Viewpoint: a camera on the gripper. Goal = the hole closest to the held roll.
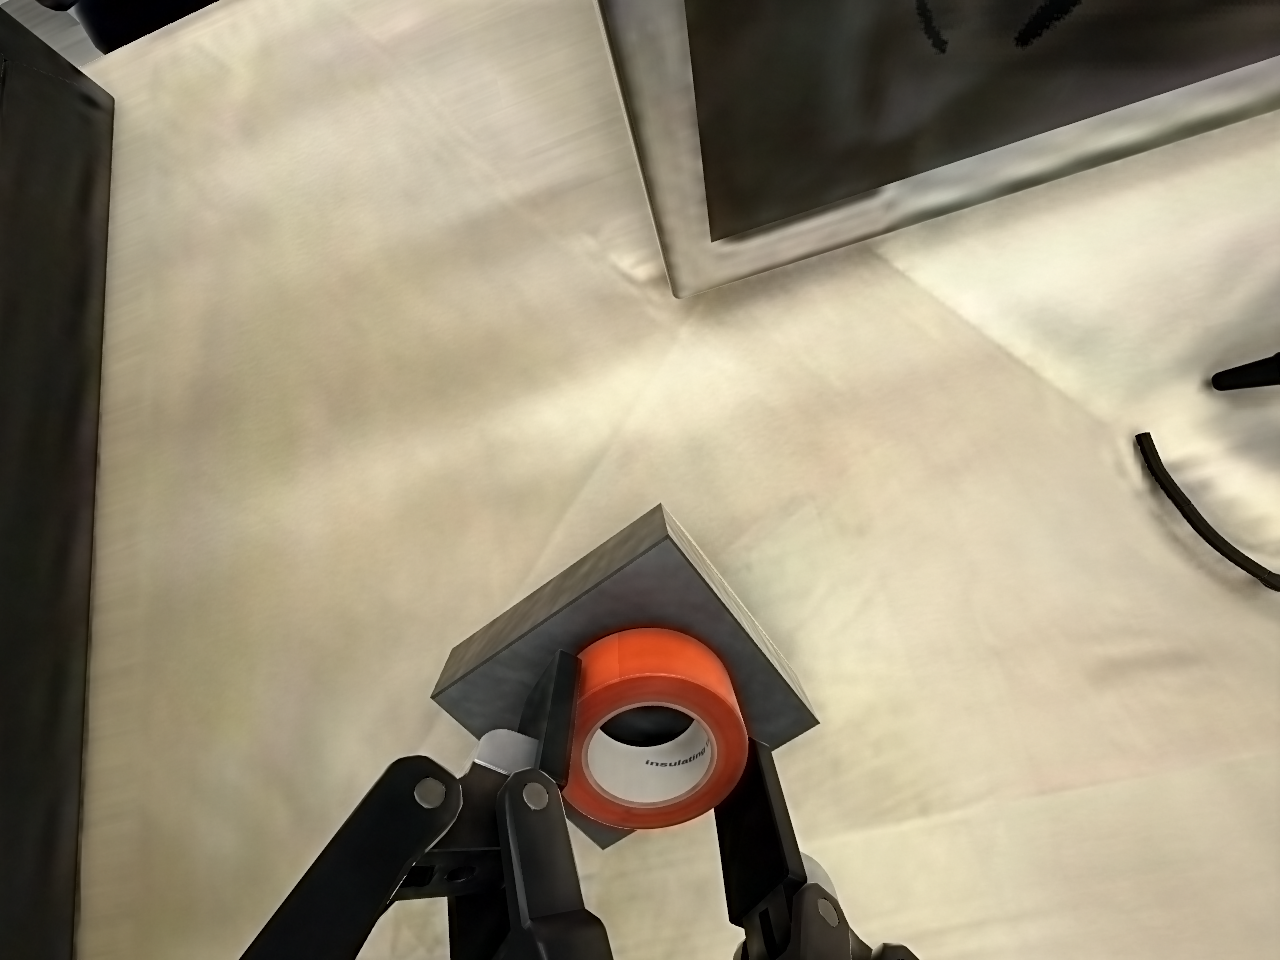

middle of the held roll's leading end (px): [644, 703]
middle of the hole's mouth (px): [642, 703]
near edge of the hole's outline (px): [636, 627]
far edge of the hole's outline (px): [648, 770]
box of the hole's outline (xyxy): [553, 627, 729, 769]
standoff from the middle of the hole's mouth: 4 mm
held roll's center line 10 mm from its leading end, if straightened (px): [647, 729]
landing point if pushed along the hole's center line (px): [644, 693]

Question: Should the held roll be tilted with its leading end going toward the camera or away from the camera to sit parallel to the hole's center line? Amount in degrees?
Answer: 0.4° toward

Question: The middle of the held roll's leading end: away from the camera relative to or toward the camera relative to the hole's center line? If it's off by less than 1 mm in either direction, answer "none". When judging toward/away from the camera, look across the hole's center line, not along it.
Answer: toward

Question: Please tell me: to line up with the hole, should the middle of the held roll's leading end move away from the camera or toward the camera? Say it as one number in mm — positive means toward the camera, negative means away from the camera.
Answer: -3

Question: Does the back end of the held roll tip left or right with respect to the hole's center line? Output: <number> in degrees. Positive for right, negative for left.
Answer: +0.6
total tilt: 0.7°
